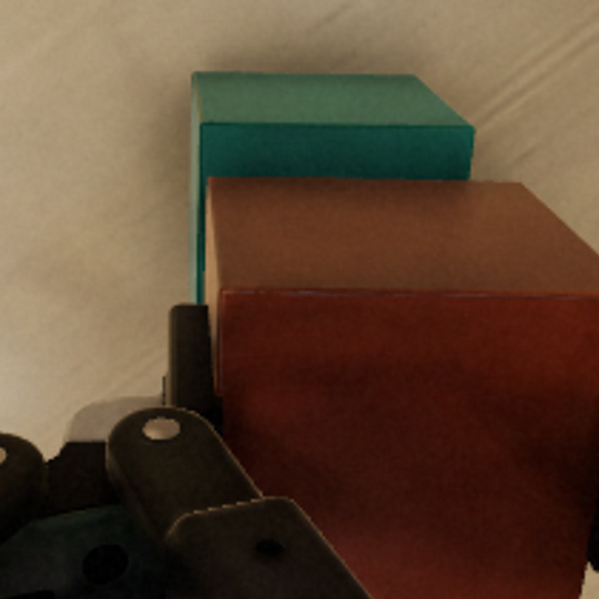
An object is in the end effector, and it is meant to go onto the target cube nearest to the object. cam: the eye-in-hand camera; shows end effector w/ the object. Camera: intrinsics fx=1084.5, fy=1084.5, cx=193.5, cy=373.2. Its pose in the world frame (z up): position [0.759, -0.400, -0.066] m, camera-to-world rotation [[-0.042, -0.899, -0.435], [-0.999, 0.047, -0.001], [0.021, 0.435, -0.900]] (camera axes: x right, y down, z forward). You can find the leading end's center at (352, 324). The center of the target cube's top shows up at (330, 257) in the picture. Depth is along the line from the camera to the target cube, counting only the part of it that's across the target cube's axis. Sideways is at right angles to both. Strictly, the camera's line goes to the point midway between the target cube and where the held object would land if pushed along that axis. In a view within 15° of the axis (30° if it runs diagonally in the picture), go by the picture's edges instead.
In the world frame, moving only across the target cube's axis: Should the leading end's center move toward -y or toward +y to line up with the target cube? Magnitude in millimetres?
+y, 3.1 mm
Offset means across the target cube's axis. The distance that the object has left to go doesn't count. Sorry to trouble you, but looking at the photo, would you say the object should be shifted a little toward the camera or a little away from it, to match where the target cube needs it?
toward
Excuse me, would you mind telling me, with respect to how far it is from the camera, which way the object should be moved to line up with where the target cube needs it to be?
Nearer the camera
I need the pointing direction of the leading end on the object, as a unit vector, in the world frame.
[0.00, -0.01, -1.00]
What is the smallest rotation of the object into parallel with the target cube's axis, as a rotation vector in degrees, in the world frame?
[1, 0, 0]
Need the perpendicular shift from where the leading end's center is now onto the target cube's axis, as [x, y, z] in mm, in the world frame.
[9.9, 3.1, 0.0]
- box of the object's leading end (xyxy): [200, 174, 523, 456]
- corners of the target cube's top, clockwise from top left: (200, 121), (480, 126), (445, 378), (194, 375)
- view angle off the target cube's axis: 21°
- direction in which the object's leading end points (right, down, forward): [-0.01, -0.43, 0.90]
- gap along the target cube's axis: 5.8 mm
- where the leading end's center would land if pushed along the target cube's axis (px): (347, 311)
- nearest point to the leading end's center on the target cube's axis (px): (334, 269)
